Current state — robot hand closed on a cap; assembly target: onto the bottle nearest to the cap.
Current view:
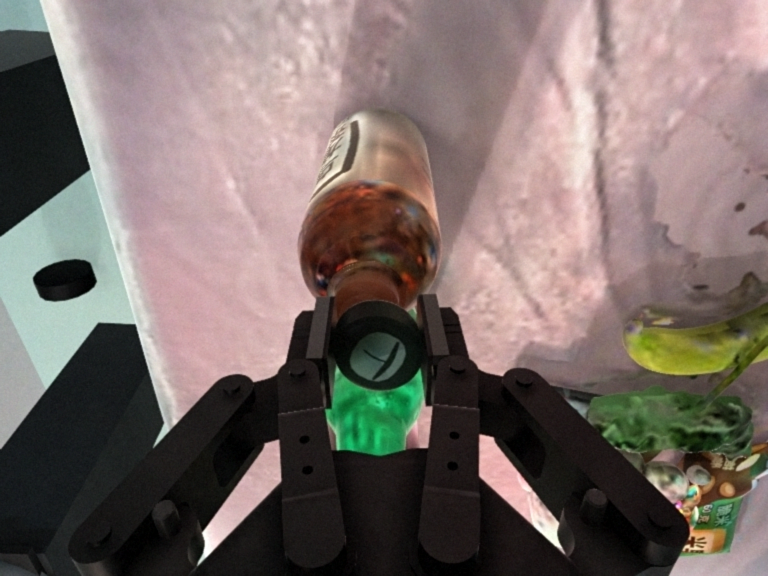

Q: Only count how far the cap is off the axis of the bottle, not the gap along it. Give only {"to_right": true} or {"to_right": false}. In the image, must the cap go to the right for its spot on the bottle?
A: {"to_right": false}
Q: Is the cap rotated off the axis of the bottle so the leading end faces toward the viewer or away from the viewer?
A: away
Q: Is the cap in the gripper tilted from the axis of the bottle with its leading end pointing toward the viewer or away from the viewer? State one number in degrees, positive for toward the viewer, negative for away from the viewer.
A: -8
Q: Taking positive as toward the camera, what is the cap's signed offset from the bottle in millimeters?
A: +0.8 mm
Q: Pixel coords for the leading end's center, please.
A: (377, 334)
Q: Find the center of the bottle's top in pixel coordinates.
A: (365, 316)
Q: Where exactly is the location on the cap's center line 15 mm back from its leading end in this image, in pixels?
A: (377, 356)
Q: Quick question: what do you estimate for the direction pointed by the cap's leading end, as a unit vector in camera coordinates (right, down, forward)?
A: [-0.01, -0.42, 0.91]
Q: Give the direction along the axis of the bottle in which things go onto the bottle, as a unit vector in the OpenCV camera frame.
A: [0.00, -0.54, 0.84]
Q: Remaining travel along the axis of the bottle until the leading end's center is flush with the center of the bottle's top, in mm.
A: 11.4 mm
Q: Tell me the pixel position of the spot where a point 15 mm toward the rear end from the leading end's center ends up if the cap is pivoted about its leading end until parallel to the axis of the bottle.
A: (376, 361)
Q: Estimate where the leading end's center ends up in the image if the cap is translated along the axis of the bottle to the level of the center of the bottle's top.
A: (377, 315)
